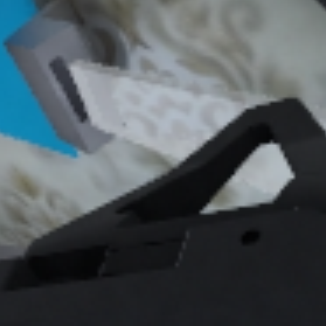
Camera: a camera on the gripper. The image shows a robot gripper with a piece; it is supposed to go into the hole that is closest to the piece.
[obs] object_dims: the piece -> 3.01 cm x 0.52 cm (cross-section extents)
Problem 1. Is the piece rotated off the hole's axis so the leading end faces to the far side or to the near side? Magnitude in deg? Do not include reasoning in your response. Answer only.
far side, 1°
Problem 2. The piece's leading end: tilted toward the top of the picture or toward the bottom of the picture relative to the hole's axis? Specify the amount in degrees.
down, 1°
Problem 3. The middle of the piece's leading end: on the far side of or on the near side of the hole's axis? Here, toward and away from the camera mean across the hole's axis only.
far side
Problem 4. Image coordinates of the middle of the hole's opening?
[71, 90]
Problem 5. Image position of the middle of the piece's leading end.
[85, 93]
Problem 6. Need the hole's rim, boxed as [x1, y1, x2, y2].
[47, 54, 93, 123]
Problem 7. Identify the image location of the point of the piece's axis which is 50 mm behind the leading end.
[143, 110]
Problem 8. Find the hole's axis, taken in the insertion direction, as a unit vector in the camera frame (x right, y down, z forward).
[-0.47, -0.18, 0.86]
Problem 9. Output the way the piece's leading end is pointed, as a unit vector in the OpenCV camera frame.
[-0.47, -0.15, 0.87]
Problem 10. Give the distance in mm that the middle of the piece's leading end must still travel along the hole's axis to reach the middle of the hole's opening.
Unclear from this far: roughly 0 to 17 mm. A closer look would settle it.
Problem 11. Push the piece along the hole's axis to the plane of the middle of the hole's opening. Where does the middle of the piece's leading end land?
[80, 92]
